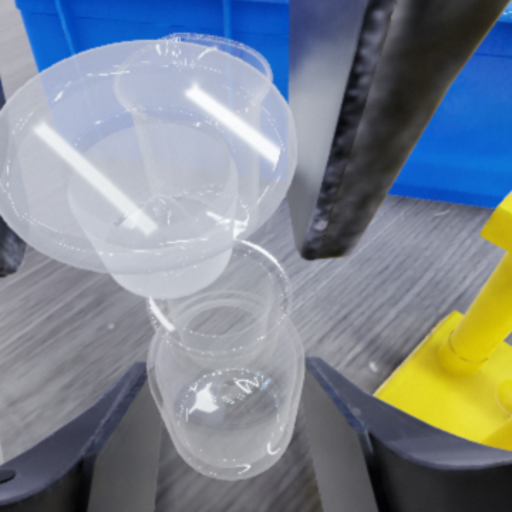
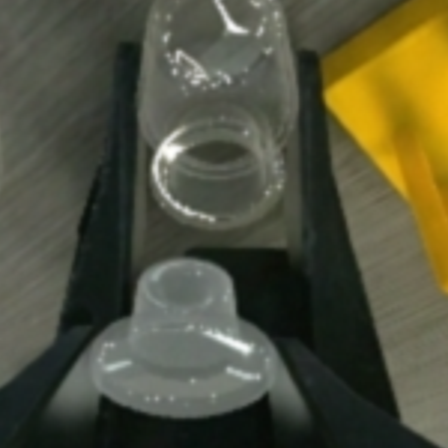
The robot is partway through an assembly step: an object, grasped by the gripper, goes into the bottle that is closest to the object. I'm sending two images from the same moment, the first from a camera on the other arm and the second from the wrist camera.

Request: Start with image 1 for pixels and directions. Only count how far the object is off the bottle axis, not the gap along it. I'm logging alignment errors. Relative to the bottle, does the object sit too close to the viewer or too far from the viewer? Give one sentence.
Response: It sits too close to the viewer.
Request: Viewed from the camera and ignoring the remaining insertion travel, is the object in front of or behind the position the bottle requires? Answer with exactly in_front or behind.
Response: in_front
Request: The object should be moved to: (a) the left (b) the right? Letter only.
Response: b
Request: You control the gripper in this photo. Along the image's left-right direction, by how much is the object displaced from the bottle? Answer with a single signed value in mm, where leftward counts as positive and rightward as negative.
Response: +8.1 mm
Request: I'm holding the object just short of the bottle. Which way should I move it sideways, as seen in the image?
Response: Right.
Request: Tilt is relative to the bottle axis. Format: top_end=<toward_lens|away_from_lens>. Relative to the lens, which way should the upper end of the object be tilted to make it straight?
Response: top_end=away_from_lens
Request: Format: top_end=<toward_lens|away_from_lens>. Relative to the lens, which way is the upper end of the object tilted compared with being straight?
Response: top_end=toward_lens
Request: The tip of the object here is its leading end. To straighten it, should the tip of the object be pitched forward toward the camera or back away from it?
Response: The tip should be pitched forward toward the camera.
